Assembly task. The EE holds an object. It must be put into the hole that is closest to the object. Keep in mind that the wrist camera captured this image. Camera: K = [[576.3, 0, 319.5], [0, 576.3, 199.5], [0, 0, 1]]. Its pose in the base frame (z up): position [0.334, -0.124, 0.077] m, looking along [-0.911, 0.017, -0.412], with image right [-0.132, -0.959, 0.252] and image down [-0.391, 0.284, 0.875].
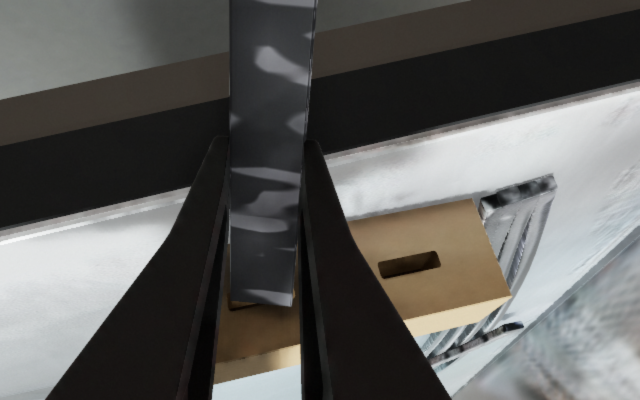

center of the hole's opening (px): (260, 295)
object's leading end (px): (261, 300)
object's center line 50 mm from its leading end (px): (267, 161)
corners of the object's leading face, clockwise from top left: (231, 292), (292, 298), (291, 308), (229, 301)
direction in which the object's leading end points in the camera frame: [-0.09, 0.77, 0.63]
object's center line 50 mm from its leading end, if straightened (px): (266, 231)
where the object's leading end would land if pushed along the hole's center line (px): (261, 303)
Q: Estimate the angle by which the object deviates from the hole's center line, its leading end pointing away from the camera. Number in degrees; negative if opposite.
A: -23.5
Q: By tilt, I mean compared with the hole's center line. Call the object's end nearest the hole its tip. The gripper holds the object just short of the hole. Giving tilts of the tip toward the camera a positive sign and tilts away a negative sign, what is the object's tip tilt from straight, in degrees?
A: +23.5°
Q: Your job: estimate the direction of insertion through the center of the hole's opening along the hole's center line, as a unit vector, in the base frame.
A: [-0.97, 0.25, 0.00]
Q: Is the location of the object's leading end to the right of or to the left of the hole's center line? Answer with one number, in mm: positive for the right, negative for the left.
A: 0.3
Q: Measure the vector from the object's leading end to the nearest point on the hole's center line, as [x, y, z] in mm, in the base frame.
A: [-0.1, -0.4, -2.5]
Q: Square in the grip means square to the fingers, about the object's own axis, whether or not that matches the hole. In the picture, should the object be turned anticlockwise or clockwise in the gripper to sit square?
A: anticlockwise
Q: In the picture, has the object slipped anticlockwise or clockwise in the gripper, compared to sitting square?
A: clockwise
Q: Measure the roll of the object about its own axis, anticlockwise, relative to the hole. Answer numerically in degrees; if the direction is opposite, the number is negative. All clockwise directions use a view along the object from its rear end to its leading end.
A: -19.8
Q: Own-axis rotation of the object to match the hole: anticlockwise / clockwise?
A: anticlockwise
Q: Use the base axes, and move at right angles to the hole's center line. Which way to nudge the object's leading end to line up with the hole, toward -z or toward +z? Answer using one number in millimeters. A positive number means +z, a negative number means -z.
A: -2.5
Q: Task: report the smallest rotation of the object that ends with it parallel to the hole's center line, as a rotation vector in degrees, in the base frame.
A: [-6, -22, 5]
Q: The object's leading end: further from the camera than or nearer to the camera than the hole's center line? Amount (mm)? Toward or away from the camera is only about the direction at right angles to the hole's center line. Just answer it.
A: nearer, 2.5 mm
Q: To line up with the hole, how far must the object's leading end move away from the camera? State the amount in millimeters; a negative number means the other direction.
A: 2.5
